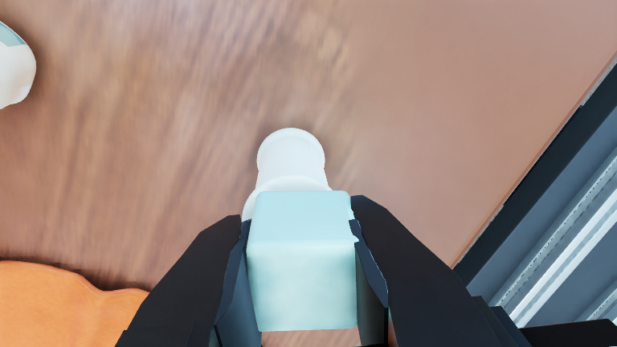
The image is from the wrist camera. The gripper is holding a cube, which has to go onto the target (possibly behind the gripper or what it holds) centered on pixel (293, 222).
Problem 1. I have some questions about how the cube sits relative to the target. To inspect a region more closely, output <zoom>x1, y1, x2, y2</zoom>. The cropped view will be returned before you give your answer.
<zoom>220, 157, 410, 347</zoom>
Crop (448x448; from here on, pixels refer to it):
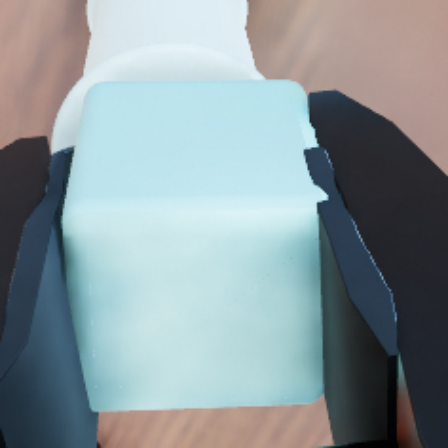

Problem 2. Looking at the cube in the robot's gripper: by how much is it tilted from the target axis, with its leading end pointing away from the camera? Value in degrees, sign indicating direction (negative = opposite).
-1

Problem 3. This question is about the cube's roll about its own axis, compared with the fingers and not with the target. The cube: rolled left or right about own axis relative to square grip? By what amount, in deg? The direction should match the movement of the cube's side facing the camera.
Right, 6°

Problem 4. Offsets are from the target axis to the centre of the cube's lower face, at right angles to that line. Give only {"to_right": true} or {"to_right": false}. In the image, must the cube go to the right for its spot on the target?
{"to_right": false}

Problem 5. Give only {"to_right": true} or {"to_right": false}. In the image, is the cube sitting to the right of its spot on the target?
{"to_right": true}

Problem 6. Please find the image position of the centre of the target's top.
(173, 155)

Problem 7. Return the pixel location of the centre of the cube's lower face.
(194, 165)

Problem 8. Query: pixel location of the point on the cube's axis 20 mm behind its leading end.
(202, 283)

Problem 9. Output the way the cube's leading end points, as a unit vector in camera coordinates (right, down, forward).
[-0.06, -0.43, 0.90]

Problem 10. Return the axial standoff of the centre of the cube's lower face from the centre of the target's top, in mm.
1.9 mm

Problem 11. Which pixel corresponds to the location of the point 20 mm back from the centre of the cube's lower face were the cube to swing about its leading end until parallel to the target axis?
(203, 280)

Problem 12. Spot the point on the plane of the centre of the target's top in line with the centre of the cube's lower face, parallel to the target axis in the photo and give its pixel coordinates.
(193, 156)
